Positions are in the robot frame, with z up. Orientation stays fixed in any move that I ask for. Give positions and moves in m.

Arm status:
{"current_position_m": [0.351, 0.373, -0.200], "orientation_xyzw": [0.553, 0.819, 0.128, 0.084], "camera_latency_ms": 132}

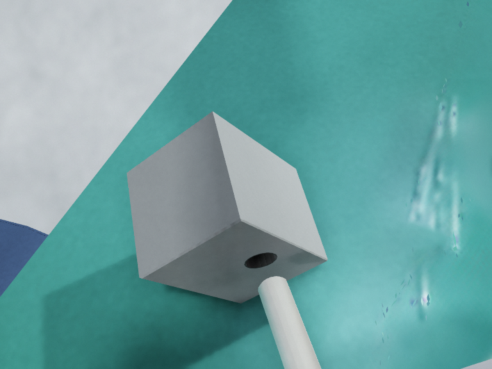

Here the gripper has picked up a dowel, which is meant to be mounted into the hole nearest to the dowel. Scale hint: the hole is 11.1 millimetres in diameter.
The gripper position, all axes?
[0.351, 0.373, -0.200]
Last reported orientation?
[0.553, 0.819, 0.128, 0.084]
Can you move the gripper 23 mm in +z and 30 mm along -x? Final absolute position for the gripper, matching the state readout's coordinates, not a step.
[0.321, 0.373, -0.177]
